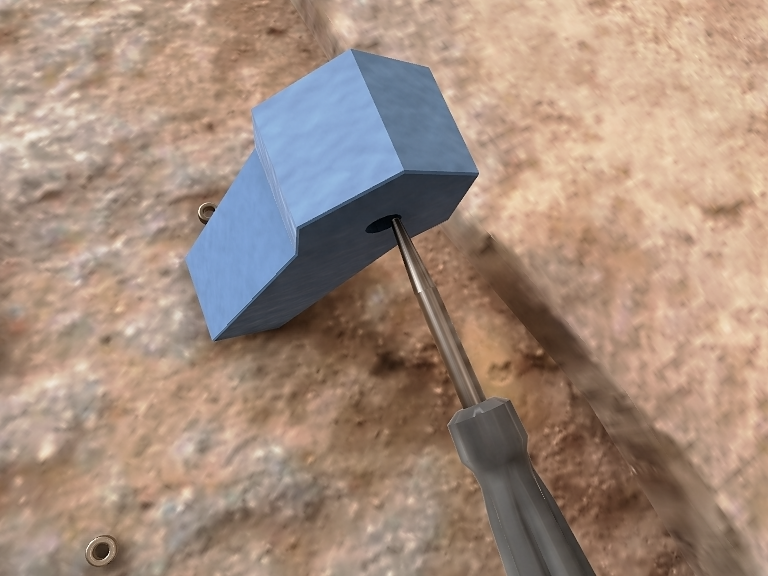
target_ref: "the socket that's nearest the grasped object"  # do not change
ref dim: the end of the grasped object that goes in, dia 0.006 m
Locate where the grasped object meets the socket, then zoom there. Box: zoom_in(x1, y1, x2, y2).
zoom_in(300, 160, 470, 330)
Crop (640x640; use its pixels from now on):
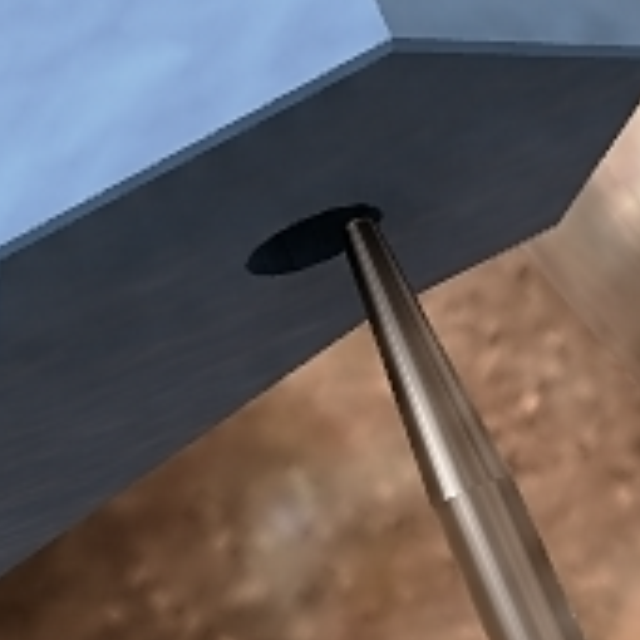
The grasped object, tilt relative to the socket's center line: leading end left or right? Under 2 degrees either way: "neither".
neither
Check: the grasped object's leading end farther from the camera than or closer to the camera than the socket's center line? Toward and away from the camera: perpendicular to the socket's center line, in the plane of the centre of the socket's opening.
Closer
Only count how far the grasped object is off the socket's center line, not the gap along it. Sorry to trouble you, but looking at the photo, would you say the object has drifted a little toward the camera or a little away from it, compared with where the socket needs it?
toward
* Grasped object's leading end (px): (354, 222)
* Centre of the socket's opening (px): (314, 241)
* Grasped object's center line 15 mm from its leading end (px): (440, 417)
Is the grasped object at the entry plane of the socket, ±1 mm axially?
Yes
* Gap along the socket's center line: 0.6 mm
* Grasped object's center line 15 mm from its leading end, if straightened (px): (438, 417)
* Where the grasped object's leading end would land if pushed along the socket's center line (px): (351, 215)
